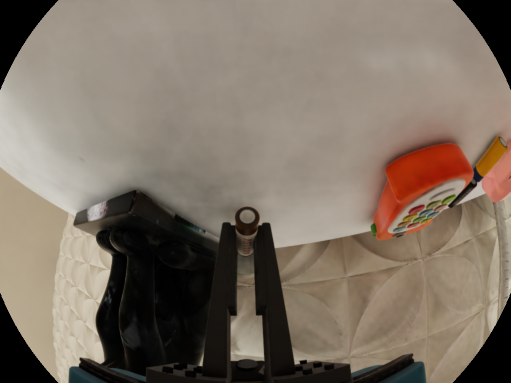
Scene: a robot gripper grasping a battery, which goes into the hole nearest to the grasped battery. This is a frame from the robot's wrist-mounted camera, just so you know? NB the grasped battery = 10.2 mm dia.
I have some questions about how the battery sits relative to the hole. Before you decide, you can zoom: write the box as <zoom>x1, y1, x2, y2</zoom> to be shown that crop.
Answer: <zoom>200, 200, 300, 300</zoom>
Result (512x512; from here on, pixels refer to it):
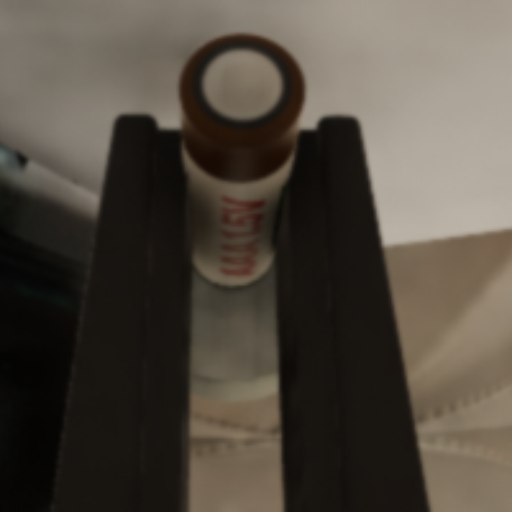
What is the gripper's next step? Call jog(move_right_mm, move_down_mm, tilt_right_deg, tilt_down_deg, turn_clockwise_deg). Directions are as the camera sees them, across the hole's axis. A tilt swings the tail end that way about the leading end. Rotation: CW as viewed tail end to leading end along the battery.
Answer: jog(-0.1, -1.7, -1, 4, 0)
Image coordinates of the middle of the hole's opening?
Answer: [231, 247]
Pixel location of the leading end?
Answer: [232, 246]
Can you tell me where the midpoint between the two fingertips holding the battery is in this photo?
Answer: [235, 186]
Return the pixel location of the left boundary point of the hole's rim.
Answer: [187, 246]
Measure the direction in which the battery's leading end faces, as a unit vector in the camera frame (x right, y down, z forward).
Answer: [-0.07, 0.57, 0.82]
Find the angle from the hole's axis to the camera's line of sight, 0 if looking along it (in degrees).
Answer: 13
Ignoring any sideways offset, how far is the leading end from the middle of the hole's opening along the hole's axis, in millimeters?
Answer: Unclear from nearly end-on: probably 0 to 10 mm. A look from the side would settle it.
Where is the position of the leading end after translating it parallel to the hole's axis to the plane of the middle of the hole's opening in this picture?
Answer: [232, 260]
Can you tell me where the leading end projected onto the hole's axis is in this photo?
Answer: [231, 232]
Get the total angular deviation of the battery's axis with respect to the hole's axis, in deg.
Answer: 5
